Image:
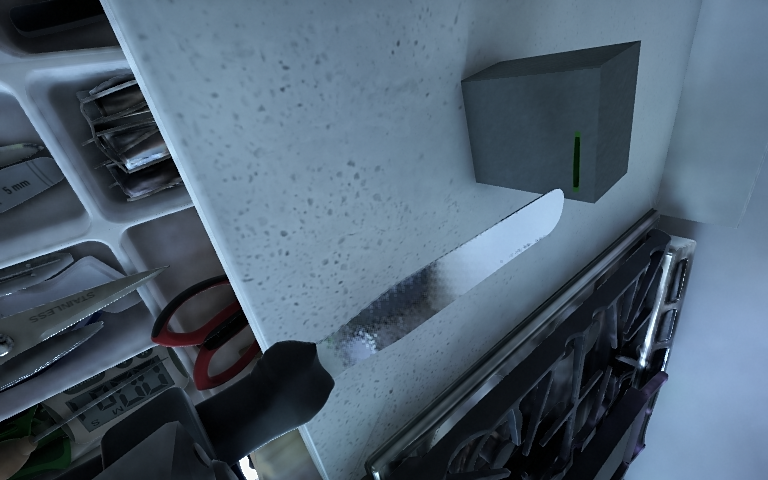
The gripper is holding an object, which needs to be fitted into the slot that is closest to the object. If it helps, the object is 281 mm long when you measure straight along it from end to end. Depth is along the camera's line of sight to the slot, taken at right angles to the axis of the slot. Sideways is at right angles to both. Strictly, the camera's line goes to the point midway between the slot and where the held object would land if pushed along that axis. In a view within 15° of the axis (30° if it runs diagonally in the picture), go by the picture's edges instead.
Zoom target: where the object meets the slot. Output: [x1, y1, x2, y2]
[430, 40, 740, 350]
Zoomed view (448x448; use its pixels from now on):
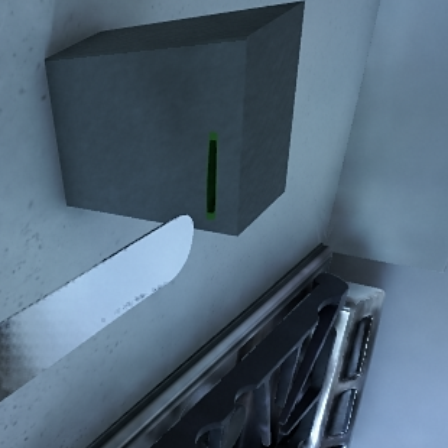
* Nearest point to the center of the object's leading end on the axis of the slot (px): [180, 203]
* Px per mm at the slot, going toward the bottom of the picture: 2.7
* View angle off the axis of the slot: 35.4°
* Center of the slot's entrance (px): [211, 178]
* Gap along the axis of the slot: 21.8 mm
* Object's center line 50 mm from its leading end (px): [101, 297]
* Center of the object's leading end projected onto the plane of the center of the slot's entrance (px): [221, 212]
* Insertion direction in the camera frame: [0.75, -0.52, 0.41]

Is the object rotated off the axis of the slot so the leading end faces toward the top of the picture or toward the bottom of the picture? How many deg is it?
Down, 5.8°

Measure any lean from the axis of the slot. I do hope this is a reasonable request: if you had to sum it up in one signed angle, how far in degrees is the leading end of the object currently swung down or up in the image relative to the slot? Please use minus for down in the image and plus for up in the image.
-5.8°

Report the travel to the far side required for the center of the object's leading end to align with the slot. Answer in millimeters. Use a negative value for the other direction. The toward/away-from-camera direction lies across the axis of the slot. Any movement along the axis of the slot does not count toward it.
-8.0

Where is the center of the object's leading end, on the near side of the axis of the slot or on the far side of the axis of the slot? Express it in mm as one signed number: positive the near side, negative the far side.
-8.0
